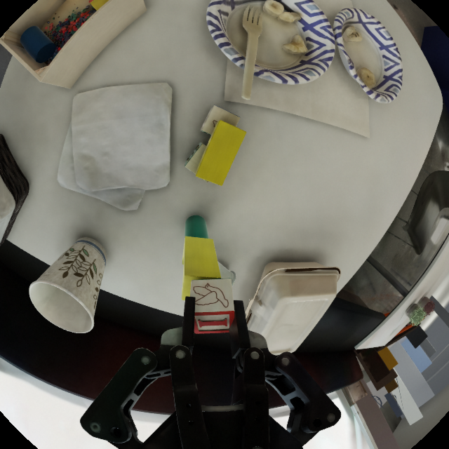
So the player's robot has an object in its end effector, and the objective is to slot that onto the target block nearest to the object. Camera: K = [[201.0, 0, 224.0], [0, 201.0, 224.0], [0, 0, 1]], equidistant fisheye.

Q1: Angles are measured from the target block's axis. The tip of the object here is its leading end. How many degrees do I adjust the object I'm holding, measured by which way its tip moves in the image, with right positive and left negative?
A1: -6°
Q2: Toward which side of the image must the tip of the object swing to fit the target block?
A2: Left
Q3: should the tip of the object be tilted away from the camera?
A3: yes
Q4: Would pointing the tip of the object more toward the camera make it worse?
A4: Yes
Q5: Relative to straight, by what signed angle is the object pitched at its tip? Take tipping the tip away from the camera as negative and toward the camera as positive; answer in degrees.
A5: +4°
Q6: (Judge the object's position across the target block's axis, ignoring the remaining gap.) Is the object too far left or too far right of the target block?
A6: right
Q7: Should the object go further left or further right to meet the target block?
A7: left
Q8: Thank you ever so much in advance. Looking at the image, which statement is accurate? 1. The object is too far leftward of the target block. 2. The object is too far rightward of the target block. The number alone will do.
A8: 2
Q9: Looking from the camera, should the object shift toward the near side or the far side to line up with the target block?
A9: Far side
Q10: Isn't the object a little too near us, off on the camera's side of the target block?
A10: Yes
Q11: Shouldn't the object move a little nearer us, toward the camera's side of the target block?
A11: No
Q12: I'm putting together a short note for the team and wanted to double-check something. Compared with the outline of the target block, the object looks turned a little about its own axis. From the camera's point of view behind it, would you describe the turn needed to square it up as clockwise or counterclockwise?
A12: Clockwise
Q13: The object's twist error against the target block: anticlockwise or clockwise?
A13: The twist error is anticlockwise.
